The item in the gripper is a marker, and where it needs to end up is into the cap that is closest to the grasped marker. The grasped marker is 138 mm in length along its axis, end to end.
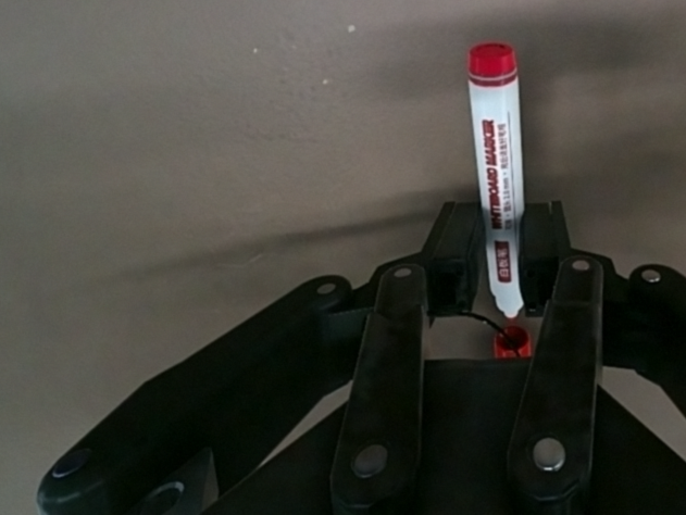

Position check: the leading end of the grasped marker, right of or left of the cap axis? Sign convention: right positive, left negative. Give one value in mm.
0.1
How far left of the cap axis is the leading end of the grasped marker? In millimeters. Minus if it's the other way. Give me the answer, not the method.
-0.1
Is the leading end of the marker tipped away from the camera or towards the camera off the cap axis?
away
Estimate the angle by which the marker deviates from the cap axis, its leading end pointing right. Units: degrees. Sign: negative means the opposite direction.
1.5
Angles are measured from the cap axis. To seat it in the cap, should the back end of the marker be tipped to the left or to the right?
right
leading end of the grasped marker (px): (511, 319)
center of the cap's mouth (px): (512, 338)
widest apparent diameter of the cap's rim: 29 px
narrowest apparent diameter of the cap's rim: 22 px
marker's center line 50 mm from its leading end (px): (505, 243)
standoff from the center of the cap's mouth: 9.1 mm
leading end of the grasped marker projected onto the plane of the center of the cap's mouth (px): (512, 335)
